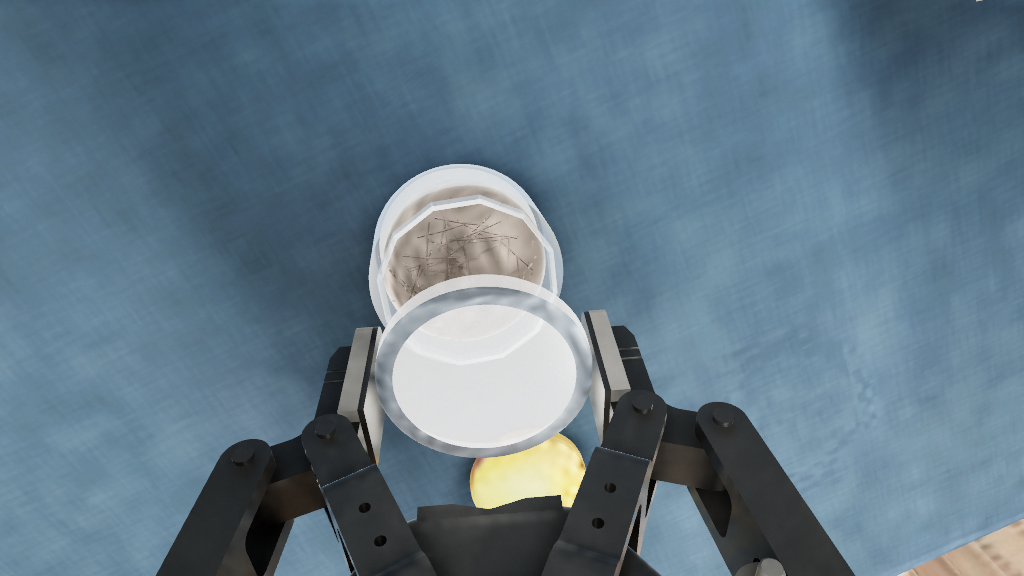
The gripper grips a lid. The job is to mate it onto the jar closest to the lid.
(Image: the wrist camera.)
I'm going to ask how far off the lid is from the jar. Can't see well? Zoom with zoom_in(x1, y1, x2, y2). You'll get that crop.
zoom_in(270, 90, 710, 530)
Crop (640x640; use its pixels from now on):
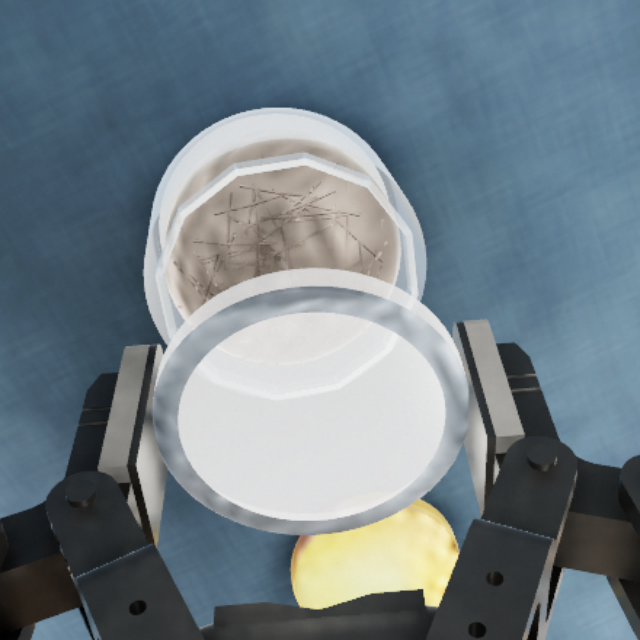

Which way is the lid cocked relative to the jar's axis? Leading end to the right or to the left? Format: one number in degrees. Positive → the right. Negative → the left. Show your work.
Leading end at [311, 401]
10 mm back along its center line: [313, 433]
If it were straight, that would be at [317, 428]
The difference has a component of 5.4 px to the left
At about 5.26 px/mm, that's 5.4 / 5.26 = 1.0 mm
Its tail end leans asin(1.0 / 10) = 6° that way, so its leading end points to the right
Answer: 6

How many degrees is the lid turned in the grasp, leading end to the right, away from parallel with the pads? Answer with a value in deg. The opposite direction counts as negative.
0

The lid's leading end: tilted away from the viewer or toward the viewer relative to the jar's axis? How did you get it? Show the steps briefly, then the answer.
If it were straight, the lid would be seen about 31° from end-on
It's seen about 38° from end-on
Its tail end leans 38 - 31 = 7° away from the viewer, so its leading end points toward the viewer
Answer: Toward

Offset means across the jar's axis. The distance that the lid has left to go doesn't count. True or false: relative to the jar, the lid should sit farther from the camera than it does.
False

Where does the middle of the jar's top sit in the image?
[290, 285]

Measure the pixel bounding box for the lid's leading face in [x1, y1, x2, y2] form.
[156, 268, 464, 513]

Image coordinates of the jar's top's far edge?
[315, 397]

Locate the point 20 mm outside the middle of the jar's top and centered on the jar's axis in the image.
[300, 328]

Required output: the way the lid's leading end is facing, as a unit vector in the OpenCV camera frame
[-0.07, -0.52, 0.85]

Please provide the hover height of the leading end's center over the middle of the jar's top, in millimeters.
18.1 mm

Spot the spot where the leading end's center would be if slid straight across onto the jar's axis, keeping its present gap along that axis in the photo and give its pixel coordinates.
[299, 324]

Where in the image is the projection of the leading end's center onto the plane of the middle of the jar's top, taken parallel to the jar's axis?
[302, 358]
